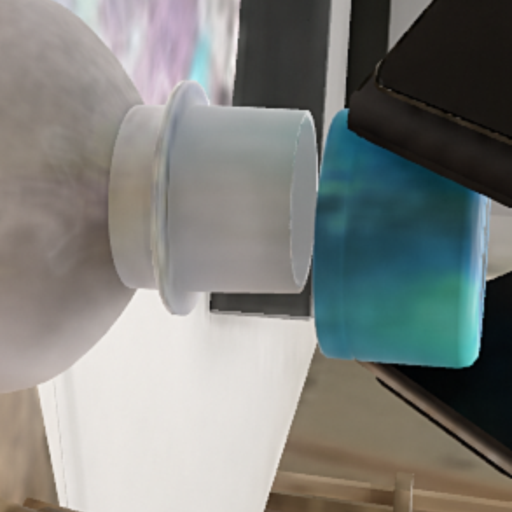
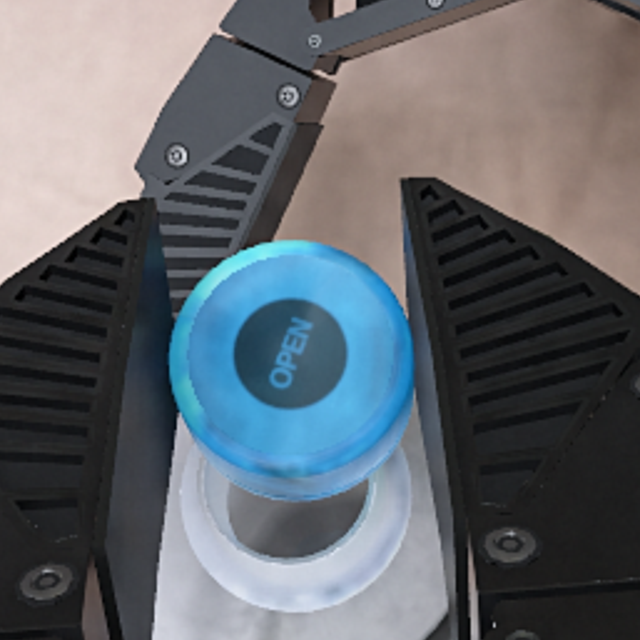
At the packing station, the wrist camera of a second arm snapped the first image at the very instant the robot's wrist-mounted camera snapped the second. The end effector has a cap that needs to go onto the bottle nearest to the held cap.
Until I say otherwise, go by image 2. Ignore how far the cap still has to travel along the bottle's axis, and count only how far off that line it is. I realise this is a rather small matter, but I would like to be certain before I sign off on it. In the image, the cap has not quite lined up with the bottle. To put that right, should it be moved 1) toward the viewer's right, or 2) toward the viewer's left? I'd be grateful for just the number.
2
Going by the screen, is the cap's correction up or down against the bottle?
The correction is down on the screen.
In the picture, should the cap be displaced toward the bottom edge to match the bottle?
Yes
